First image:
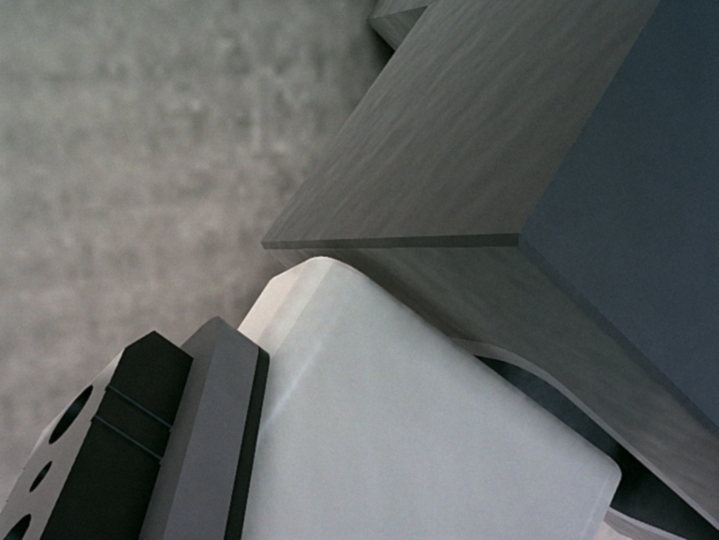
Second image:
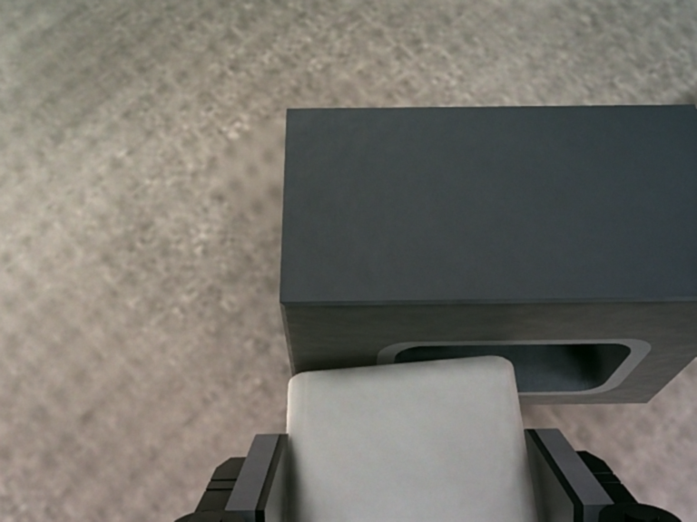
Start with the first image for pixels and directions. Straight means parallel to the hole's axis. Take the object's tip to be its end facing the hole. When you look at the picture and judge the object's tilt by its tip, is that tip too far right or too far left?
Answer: The tip is too far left.

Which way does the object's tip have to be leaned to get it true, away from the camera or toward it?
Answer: Toward

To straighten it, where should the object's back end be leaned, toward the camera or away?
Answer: It should be leaned away from the camera.

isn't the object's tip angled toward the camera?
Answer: no

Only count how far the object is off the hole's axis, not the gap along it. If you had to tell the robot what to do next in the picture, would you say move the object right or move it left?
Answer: I'd say move it right.

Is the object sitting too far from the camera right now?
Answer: No

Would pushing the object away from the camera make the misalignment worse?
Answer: No
